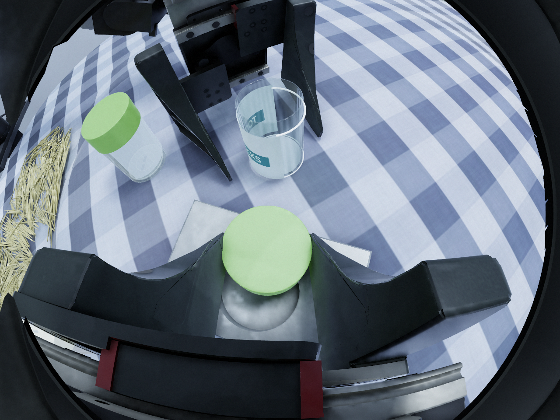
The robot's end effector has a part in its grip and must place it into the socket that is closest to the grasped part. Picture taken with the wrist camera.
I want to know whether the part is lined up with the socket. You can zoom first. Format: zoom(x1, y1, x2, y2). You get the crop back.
zoom(150, 150, 370, 370)
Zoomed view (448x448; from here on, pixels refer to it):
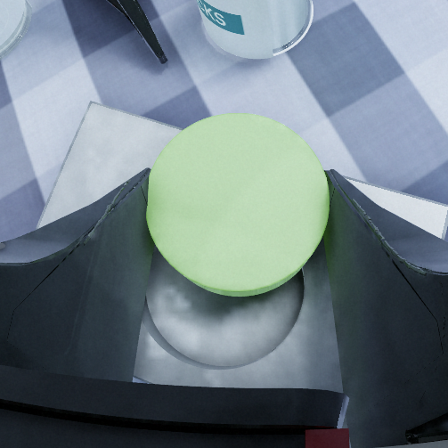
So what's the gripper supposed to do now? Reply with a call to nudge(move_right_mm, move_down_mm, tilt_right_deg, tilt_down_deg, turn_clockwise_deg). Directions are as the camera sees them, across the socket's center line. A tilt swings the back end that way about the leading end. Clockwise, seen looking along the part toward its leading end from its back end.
nudge(-7.2, 20.7, -5, 1, 0)
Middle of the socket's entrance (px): (217, 284)
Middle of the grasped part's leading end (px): (239, 215)
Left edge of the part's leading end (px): (158, 213)
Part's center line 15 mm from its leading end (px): (237, 203)
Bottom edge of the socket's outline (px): (216, 369)
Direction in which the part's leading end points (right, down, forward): [-0.02, 0.39, 0.92]
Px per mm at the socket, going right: 3.2
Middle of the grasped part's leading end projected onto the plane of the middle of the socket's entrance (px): (241, 218)
